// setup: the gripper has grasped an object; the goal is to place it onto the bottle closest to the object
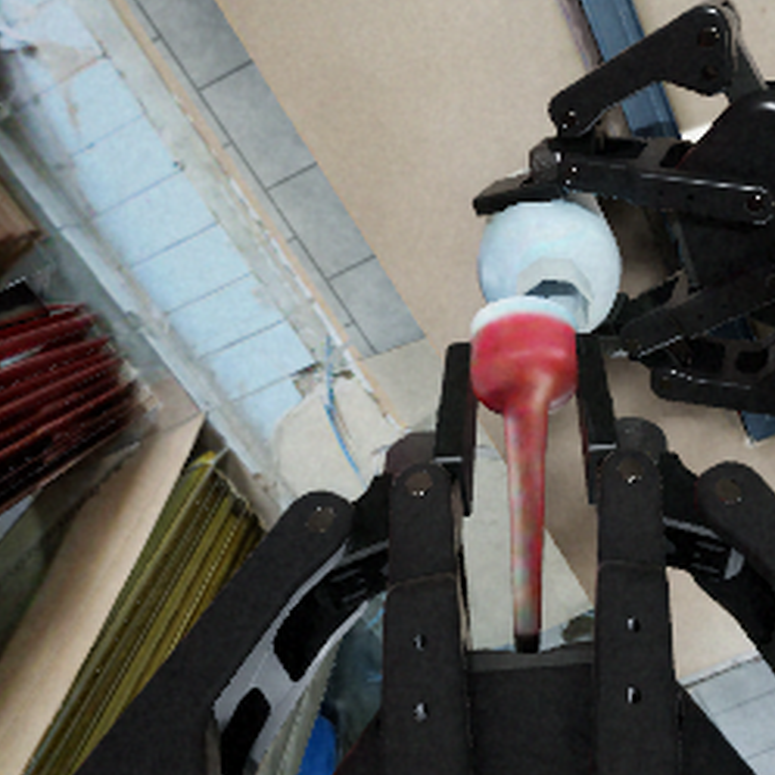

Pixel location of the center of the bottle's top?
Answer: [553, 312]
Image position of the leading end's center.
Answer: [524, 331]
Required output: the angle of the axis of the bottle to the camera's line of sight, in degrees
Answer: 27
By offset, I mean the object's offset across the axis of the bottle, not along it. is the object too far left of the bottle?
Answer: yes
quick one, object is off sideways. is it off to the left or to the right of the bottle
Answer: to the left
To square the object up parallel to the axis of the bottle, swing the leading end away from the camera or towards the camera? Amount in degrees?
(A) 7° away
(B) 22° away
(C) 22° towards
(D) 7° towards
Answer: B
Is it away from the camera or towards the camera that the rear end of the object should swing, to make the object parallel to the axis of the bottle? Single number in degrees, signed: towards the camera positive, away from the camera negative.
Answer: 22
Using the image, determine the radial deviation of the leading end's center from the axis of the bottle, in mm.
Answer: 9.0
